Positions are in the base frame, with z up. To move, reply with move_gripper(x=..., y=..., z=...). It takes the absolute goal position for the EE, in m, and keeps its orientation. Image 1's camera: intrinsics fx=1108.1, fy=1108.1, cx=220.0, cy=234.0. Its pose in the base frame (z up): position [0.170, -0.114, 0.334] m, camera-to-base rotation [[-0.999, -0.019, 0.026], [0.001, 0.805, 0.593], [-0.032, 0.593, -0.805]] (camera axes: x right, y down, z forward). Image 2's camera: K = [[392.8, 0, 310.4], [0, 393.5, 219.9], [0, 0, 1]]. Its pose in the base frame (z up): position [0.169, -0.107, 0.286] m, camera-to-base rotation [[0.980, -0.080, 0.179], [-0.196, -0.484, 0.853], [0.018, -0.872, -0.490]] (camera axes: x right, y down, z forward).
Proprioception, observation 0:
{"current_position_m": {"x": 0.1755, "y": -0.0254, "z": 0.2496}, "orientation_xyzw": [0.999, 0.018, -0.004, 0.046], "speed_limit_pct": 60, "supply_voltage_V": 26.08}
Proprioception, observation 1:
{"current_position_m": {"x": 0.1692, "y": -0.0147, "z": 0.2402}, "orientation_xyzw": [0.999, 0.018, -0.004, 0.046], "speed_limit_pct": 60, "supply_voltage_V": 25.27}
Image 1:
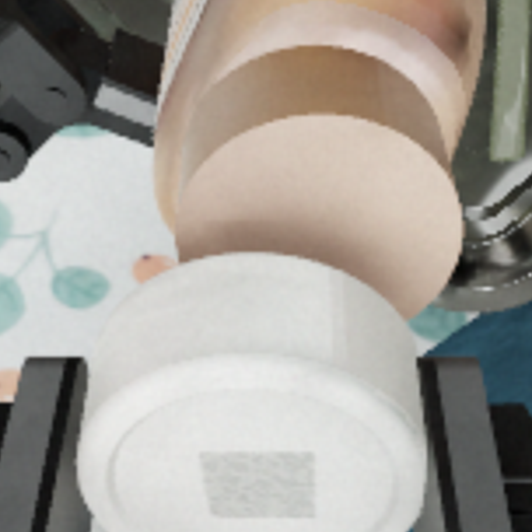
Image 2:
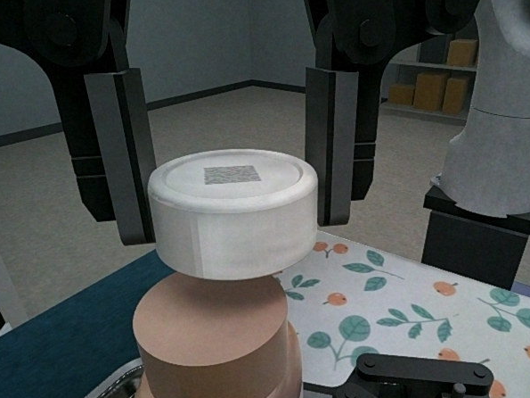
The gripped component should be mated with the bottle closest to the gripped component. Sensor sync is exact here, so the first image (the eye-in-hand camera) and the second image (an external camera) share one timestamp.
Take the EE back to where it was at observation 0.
move_gripper(x=0.1755, y=-0.0254, z=0.2496)

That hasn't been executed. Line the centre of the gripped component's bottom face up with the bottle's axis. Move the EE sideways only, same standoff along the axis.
move_gripper(x=0.1615, y=-0.0281, z=0.2402)
